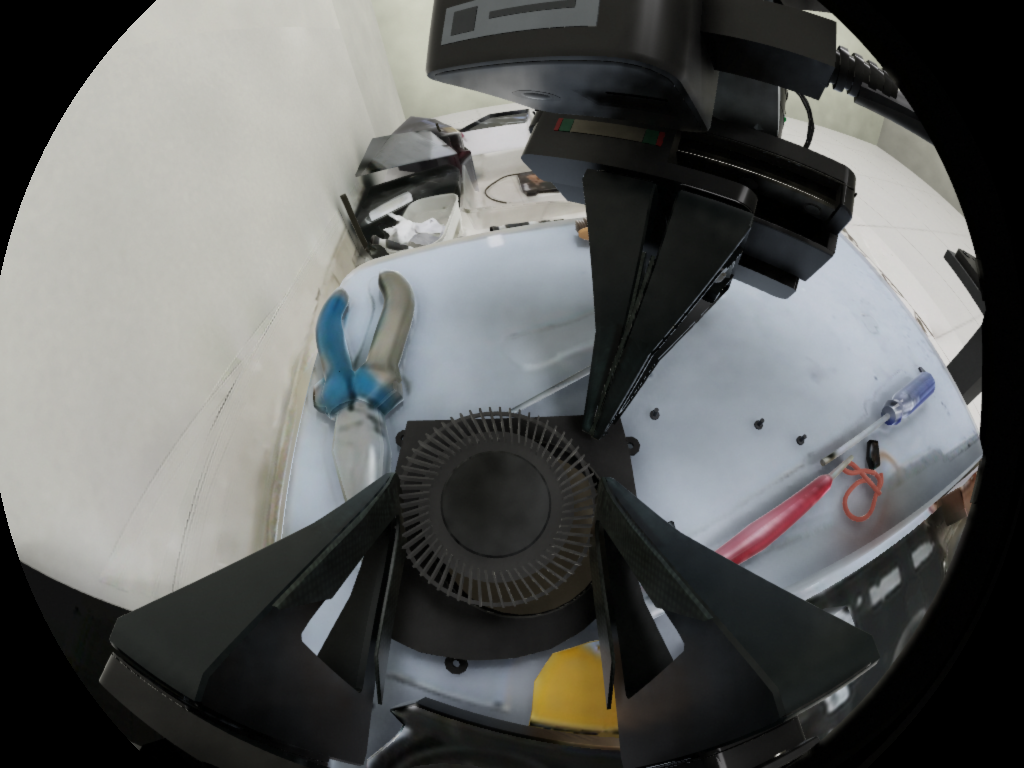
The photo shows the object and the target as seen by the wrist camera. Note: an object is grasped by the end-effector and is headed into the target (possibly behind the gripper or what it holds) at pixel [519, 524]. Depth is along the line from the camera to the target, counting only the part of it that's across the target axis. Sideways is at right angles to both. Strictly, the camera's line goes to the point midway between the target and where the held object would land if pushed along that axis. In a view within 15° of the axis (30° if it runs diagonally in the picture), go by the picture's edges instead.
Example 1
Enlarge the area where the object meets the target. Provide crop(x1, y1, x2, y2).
crop(310, 350, 660, 700)
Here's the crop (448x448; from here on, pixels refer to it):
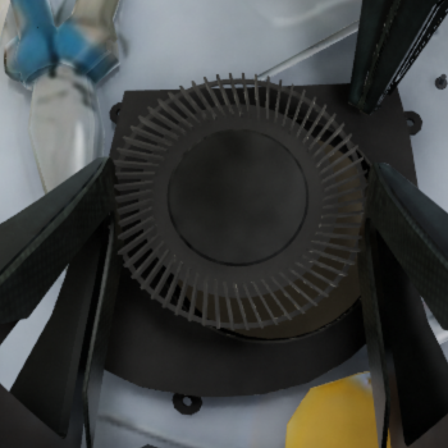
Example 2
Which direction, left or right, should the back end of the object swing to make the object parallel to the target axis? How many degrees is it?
left, 4.4 degrees
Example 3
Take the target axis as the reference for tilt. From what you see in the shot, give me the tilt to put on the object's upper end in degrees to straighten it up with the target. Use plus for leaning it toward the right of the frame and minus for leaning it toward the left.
-4.4°
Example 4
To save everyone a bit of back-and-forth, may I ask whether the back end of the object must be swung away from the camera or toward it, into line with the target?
Away
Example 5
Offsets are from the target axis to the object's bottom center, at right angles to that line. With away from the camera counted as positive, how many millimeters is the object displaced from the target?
4.7 mm
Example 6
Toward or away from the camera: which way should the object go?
Toward the camera
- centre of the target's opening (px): [267, 223]
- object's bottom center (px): [238, 199]
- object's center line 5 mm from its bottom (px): [237, 195]
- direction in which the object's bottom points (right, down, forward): [-0.02, 0.47, 0.88]
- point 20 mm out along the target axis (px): [256, 203]
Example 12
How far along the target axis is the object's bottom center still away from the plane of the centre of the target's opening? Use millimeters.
Can't tell exactly when looking along the axis: about 4 to 17 mm. A look from the side would settle it.
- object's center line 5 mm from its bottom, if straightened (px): [234, 193]
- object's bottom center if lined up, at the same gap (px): [259, 209]
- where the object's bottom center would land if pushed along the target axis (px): [248, 214]
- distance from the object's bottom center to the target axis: 5.6 mm
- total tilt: 11.3 degrees
